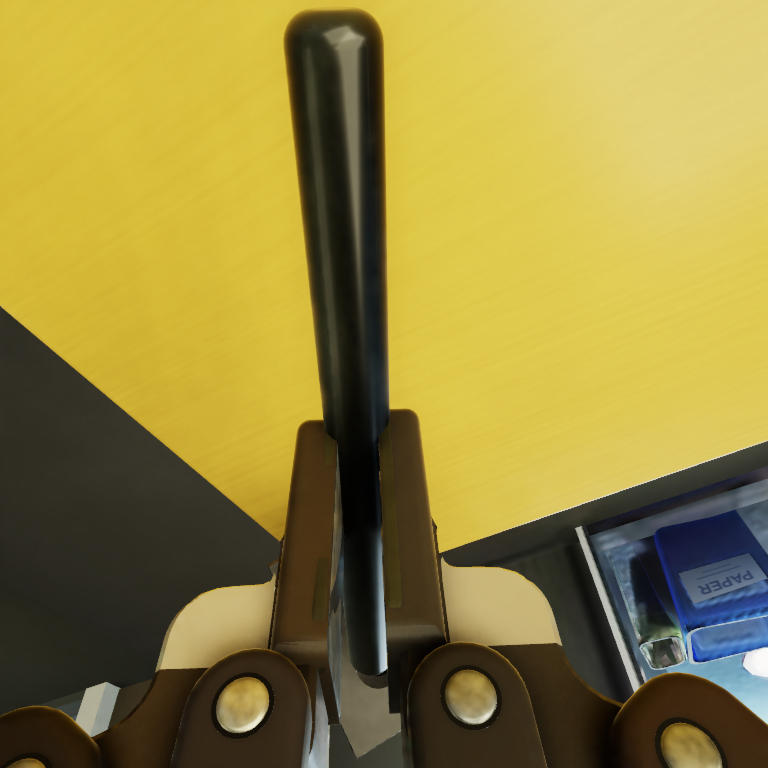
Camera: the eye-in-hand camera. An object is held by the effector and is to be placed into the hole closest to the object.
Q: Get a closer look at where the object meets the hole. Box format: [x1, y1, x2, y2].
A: [240, 488, 520, 768]
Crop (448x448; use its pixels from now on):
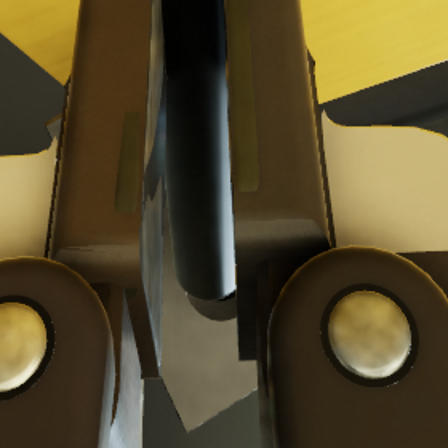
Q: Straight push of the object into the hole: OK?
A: Not yet. Tilt the object's rear end 3° right and 35° down in the image, pivoting on its leading end. Shift the object 1.8 mm right and 1.7 mm down in the image. Then slide it straight in.
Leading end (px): (210, 273)
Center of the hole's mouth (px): (221, 279)
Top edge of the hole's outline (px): (221, 239)
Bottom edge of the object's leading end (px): (209, 306)
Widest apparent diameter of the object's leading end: 65 px
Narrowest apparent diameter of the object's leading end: 63 px
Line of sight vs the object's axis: 27°
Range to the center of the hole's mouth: 15.0 cm
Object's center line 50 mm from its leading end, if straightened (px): (220, 353)
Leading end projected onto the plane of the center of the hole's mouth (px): (209, 267)
